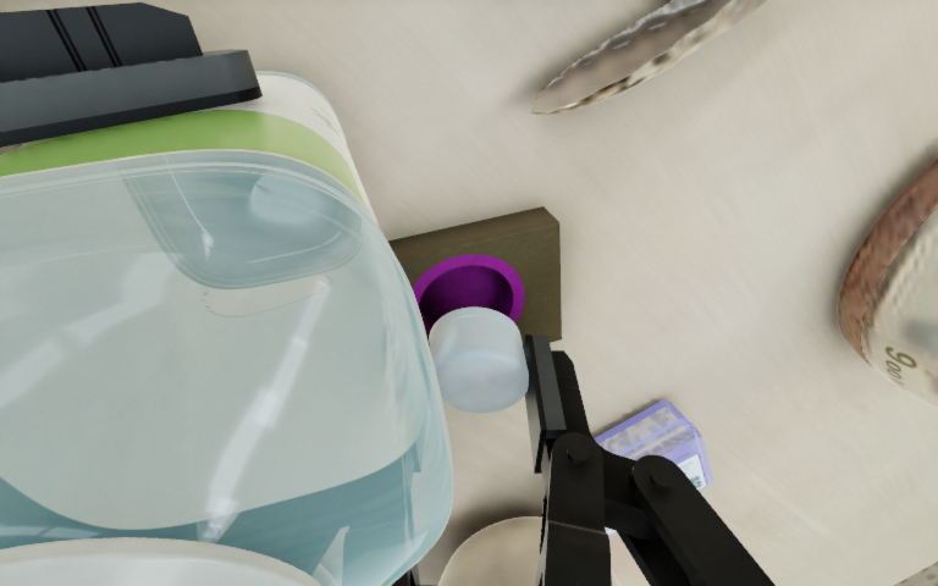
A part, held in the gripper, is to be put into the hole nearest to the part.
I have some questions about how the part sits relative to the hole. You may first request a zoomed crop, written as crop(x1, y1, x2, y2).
crop(350, 220, 580, 450)
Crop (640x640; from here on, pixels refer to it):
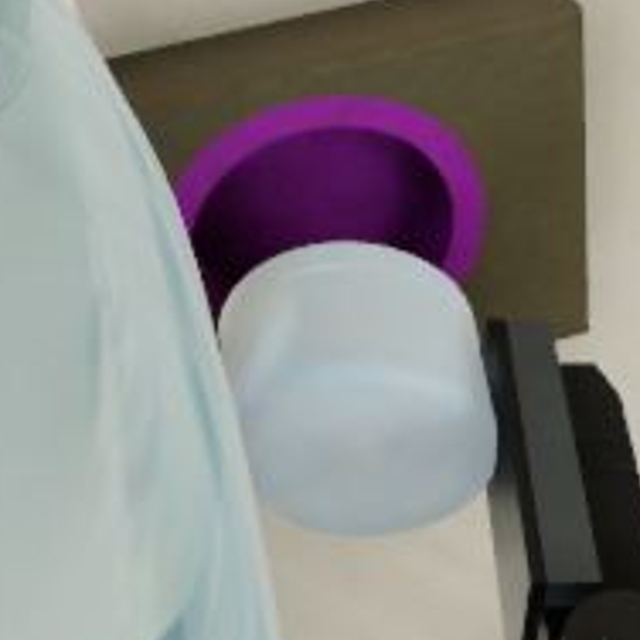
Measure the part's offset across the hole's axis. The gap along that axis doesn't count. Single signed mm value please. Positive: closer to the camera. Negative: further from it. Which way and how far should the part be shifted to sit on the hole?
6
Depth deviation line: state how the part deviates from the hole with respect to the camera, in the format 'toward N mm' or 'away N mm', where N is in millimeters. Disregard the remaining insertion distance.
away 6 mm
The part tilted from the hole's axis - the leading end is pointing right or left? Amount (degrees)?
Right, 15°
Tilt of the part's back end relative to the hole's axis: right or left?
Left
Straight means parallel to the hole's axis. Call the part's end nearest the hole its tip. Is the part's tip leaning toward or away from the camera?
It's leaning toward the camera.
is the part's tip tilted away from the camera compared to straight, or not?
no
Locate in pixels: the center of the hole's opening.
(324, 242)
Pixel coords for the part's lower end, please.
(347, 334)
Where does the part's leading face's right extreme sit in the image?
(473, 311)
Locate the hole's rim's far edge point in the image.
(361, 337)
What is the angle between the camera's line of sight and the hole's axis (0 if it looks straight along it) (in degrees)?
36°
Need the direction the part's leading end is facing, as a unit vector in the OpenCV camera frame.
[0.02, -0.65, 0.76]
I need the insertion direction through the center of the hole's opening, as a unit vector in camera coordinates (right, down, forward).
[-0.22, -0.53, 0.82]
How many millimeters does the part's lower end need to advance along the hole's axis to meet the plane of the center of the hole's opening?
12 mm
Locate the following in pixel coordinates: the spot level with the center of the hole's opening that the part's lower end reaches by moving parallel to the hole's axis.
(325, 277)
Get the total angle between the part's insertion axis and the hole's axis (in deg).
16°
